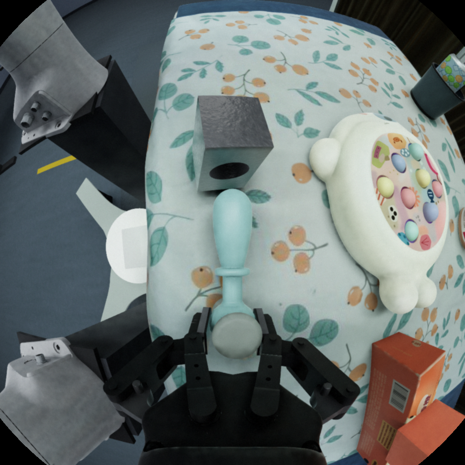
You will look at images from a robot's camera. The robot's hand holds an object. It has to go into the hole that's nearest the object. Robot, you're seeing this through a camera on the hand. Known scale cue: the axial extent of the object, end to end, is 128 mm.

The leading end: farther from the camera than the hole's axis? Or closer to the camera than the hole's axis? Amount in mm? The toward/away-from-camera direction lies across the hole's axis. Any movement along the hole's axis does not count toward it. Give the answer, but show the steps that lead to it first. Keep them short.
Leading end at [232, 189], hole at [229, 171]
Gap along the axis ≈ 13.1 mm
Pushed straight in, it lands at [230, 175]
Its miss has a component of 4.1 px farther from the camera
Scale that way ≈ 0.47 px/mm
Offset = 4.1 / 0.47 = 8.7 mm
Final answer: farther, 8.7 mm

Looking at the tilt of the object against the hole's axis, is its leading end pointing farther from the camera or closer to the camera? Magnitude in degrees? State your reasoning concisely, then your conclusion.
If it were straight, the object would be seen about 71° from end-on
It's seen about 71° from end-on
Its rear end leans 71 - 71 = 0°
Final answer: 0°

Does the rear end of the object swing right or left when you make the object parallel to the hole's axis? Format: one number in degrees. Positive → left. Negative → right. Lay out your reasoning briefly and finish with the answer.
Leading end at [232, 189]
50 mm back along its center line: [232, 249]
If it were straight, that would be at [243, 249]
The difference has a component of 10.9 px left
At about 1.26 px/mm, that's 10.9 / 1.26 = 8.7 mm
Its rear end leans asin(8.7 / 50) = 10° that way, so its leading end points right
Final answer: -10
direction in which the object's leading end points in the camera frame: [0.01, -0.99, 0.13]
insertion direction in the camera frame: [-0.17, -0.98, 0.13]
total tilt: 10°
